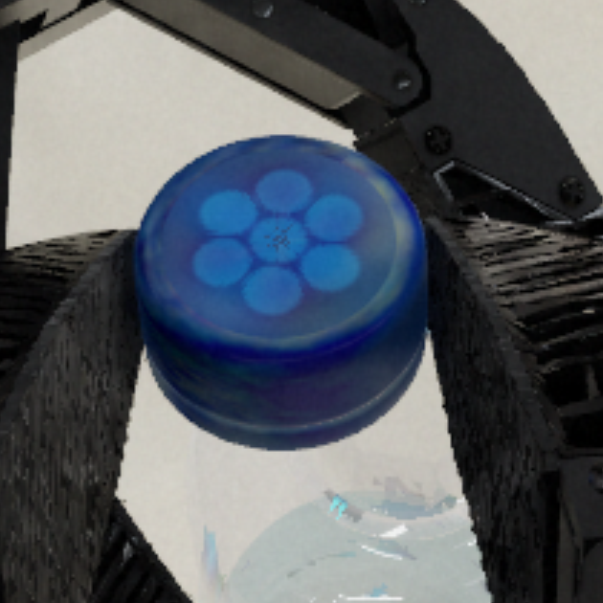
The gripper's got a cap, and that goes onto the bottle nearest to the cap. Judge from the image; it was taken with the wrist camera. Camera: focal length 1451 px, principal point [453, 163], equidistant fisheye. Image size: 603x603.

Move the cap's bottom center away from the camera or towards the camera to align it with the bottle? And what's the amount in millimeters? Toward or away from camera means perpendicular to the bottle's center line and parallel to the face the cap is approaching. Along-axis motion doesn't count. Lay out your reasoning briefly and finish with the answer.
Bottom at [285, 330], bottle at [411, 371]
Gap along the axis ≈ 10.9 mm
Pushed straight on, it lands at [287, 369]
Its miss has a component of 4.4 px towards the camera
Scale that way ≈ 7.8 px/mm
Offset = 4.4 / 7.8 = 0.6 mm
Answer: away, 0.6 mm

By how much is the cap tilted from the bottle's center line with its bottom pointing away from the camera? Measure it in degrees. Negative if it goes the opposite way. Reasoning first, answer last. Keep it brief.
If it were straight, the cap would be seen about 25° from end-on
It's seen about 34° from end-on
Its tail end leans 34 - 25 = 9° away from the camera, so its bottom points towards the camera
Answer: -9

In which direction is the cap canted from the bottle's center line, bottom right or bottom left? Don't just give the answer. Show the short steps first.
Bottom at [285, 330]
10 mm back along its center line: [281, 277]
If it were straight, that would be at [283, 289]
The difference has a component of 3.1 px left
At about 9.53 px/mm, that's 3.1 / 9.53 = 0.3 mm
Its tail end leans asin(0.3 / 10) = 2° that way, so its bottom points right
Answer: right

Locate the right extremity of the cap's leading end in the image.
[426, 334]

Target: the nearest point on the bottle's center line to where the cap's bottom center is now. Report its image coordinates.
[416, 332]
